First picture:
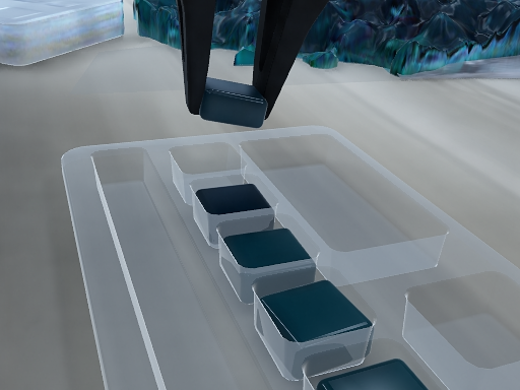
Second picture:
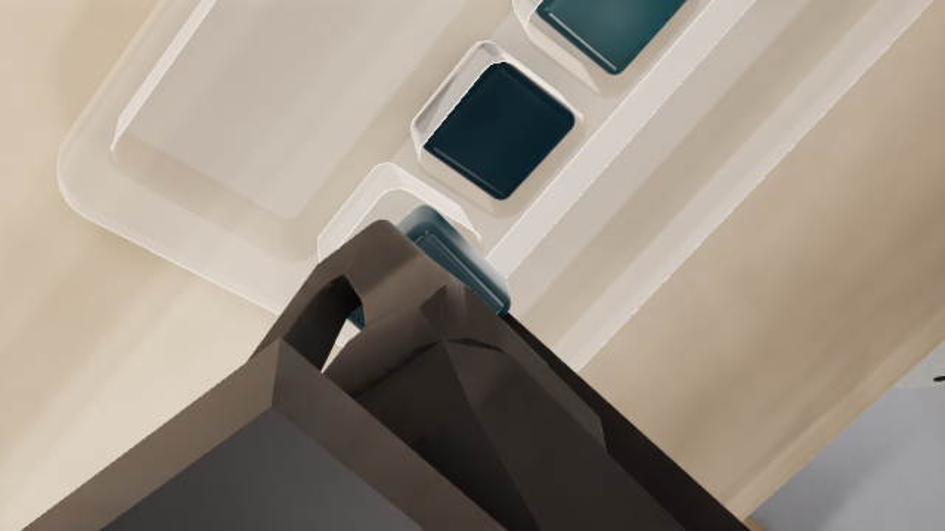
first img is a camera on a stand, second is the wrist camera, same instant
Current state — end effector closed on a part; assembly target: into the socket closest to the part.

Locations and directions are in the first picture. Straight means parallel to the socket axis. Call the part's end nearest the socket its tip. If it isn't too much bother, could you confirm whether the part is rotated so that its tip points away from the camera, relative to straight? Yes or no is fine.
No
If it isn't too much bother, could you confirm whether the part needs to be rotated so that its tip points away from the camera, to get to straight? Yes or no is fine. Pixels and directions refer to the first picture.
Yes
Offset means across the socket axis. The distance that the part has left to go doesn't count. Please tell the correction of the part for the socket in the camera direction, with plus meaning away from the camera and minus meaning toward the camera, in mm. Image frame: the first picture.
+4.0 mm
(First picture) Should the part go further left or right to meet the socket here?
left
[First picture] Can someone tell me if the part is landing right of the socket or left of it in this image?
It's landing right of it.
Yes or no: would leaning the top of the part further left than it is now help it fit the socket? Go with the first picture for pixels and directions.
yes
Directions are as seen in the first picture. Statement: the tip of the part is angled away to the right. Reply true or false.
false
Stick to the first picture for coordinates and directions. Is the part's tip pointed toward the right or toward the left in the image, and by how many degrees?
Toward the left, 11°
